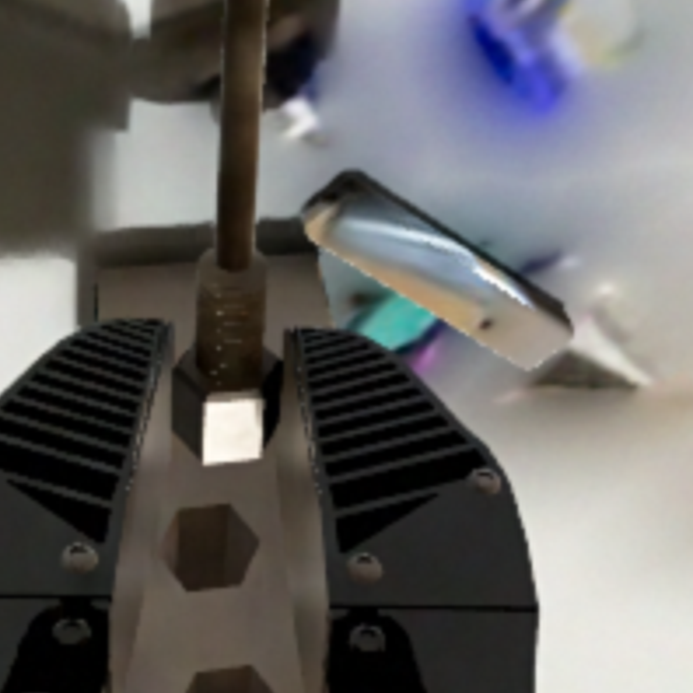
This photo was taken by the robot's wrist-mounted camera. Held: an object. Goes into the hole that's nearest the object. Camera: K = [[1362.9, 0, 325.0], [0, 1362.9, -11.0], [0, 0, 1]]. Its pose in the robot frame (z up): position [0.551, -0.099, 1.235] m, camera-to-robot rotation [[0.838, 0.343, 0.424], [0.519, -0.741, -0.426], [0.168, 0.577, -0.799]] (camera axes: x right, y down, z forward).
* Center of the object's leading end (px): (225, 430)
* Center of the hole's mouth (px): (208, 546)
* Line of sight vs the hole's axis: 33°
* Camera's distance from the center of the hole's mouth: 24.1 cm
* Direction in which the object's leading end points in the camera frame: [-0.07, 0.90, 0.44]
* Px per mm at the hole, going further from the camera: 5.6
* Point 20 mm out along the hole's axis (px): (212, 471)
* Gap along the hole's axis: 35 mm
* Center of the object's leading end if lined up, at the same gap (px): (215, 411)
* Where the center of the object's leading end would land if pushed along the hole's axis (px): (217, 565)

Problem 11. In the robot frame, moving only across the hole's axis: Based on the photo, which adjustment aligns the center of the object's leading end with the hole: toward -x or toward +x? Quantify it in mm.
-x, 1 mm

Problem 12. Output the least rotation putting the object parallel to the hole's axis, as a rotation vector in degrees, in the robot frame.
[8, 4, 1]

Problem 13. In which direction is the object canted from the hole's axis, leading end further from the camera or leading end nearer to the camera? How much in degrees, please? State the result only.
Nearer, 9°

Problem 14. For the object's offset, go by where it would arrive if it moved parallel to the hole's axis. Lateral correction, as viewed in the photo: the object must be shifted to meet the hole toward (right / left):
Left

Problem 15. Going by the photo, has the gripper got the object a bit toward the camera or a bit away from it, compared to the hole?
A bit toward the camera, 3 mm.
